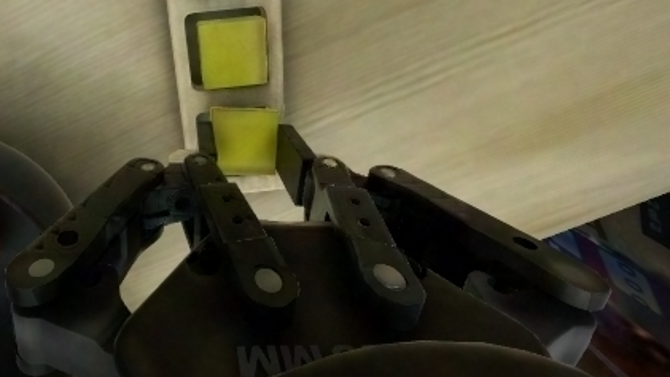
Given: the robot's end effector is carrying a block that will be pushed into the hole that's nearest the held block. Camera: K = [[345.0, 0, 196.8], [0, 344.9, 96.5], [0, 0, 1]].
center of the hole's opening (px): [235, 143]
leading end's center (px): [240, 139]
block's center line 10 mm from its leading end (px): [243, 142]
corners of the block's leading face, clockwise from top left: [210, 106], [273, 109], [270, 170], [207, 168]
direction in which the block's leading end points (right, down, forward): [-0.04, -0.05, 1.00]
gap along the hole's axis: 6.9 mm
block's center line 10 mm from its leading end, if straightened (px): [243, 147]
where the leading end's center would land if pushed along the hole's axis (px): [238, 133]
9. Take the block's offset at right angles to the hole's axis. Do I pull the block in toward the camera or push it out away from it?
Push it out away from the camera, 5.0 mm.
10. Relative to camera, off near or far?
Near
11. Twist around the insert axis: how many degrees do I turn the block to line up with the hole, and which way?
9°, counterclockwise
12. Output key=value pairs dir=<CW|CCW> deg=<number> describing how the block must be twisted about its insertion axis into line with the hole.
dir=CCW deg=9
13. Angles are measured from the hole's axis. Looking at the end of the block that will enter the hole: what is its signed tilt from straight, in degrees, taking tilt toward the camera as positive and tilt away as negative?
-13°
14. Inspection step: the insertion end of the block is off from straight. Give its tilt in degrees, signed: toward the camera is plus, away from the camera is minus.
-13°
